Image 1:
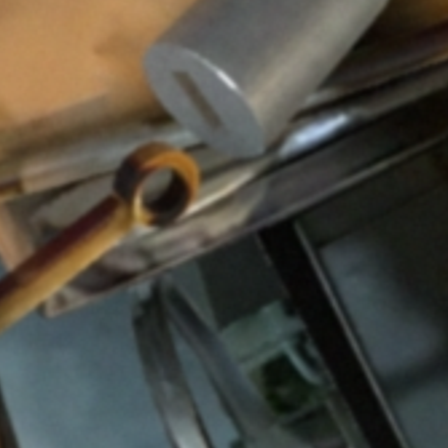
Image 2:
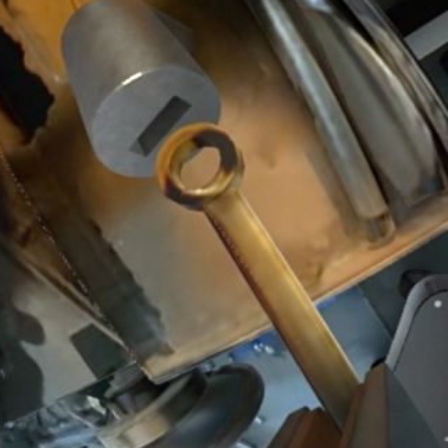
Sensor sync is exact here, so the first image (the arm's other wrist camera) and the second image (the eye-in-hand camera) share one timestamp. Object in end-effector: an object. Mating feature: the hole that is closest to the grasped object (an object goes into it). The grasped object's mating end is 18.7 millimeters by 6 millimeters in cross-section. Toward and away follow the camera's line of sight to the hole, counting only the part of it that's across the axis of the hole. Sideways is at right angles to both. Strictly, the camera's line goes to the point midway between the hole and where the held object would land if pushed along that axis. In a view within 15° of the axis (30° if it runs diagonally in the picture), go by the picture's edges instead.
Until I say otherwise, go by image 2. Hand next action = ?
Tilt the object's tail end 11 degrees nearer to the camera, pivoting on its leading end. Turn it 14 degrees anticlockwise, as seen from its tail end. Move the object 0.0031 m to the left and 0.0057 m further from the camera. Then slide it straight in.
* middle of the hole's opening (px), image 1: x=201, y=103
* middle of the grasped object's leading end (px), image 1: x=188, y=158
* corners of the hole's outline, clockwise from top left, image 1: x=170, y=71, x=187, y=72, x=231, y=135, x=214, y=132
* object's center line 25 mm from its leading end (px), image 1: x=102, y=228
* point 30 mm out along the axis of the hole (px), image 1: x=115, y=193
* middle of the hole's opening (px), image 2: x=159, y=127
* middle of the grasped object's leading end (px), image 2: x=180, y=137
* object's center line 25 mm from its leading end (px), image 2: x=235, y=223
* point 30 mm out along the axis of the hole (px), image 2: x=206, y=210
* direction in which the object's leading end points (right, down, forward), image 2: [-0.50, -0.81, 0.31]
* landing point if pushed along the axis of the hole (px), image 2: x=161, y=107
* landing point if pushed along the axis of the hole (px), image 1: x=222, y=121
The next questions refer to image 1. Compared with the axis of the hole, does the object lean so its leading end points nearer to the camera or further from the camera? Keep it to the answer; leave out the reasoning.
nearer
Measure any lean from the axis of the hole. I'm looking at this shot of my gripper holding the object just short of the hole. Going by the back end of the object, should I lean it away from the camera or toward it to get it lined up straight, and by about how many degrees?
Toward the camera, 8°
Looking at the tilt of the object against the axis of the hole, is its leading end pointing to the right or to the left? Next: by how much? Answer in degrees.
8 degrees right
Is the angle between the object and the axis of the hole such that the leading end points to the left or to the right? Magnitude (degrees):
8 degrees right
